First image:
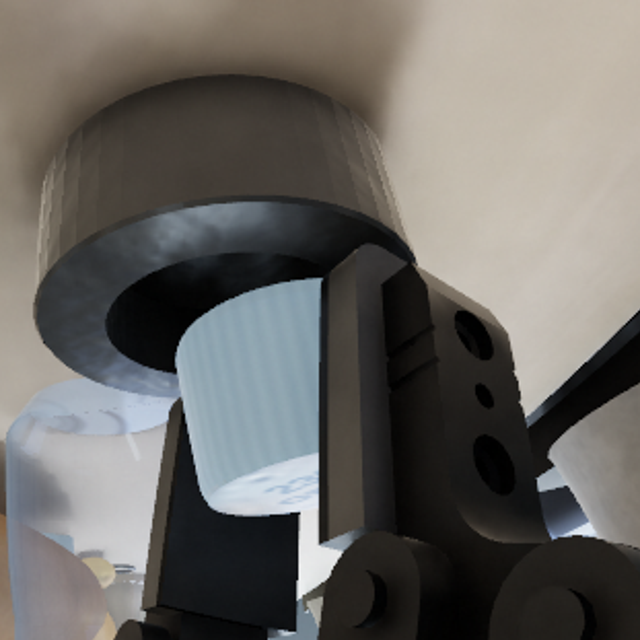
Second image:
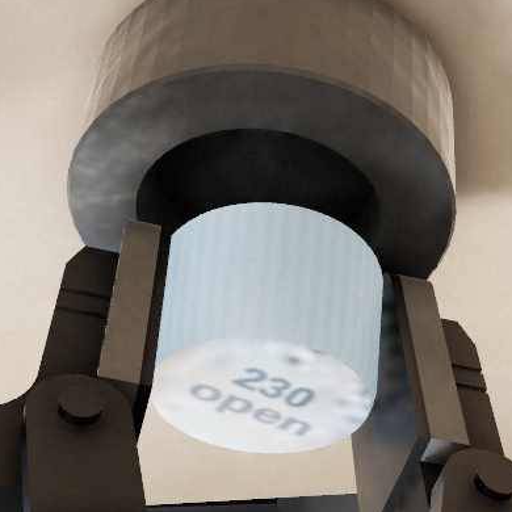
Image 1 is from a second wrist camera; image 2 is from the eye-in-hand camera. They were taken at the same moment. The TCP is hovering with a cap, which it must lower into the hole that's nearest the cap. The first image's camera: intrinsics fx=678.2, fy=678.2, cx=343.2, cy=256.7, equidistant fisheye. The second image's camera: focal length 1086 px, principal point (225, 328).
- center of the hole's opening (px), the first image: (230, 323)
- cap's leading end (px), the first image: (290, 339)
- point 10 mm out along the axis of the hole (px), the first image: (238, 386)
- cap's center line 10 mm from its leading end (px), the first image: (304, 401)
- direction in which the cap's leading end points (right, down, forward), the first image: [-0.23, -0.82, 0.52]
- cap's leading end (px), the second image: (269, 274)
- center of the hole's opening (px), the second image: (258, 221)
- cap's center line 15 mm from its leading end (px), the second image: (262, 357)
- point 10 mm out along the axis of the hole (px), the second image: (252, 273)
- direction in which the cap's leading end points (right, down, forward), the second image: [0.09, -0.82, 0.56]
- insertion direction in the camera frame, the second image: [0.10, -0.79, 0.60]
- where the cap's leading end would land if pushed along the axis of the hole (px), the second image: (271, 259)
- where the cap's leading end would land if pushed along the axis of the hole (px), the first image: (286, 321)

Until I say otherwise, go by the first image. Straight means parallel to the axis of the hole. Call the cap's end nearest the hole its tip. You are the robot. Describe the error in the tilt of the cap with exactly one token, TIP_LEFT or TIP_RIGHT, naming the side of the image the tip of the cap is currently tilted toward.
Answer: TIP_LEFT

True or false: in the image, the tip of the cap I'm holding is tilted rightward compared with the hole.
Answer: False

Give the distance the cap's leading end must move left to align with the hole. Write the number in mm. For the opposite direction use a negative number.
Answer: 8.4

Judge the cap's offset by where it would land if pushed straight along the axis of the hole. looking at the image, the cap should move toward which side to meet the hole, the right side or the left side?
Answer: the left side

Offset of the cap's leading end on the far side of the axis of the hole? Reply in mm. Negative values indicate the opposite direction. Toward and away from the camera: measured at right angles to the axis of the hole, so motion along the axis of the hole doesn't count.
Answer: 1.7

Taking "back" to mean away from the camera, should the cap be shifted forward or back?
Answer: forward
